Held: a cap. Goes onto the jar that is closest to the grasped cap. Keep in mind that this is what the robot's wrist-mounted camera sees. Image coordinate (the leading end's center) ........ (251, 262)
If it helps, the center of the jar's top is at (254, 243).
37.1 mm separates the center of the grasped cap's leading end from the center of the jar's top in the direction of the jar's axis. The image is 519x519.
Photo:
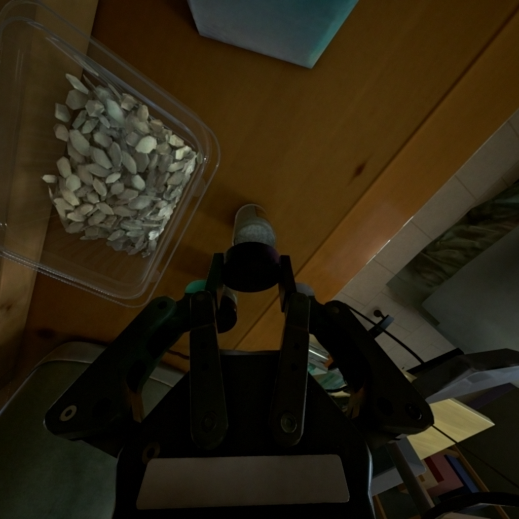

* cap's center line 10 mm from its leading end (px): (251, 273)
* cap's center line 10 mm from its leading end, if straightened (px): (251, 269)
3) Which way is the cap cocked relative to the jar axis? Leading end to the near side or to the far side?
near side
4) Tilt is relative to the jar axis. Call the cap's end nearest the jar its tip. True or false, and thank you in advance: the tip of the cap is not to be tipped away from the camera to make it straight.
False
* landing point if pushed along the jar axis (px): (249, 244)
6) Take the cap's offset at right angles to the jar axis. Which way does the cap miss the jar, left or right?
left
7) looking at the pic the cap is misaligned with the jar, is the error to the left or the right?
to the left
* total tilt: 23°
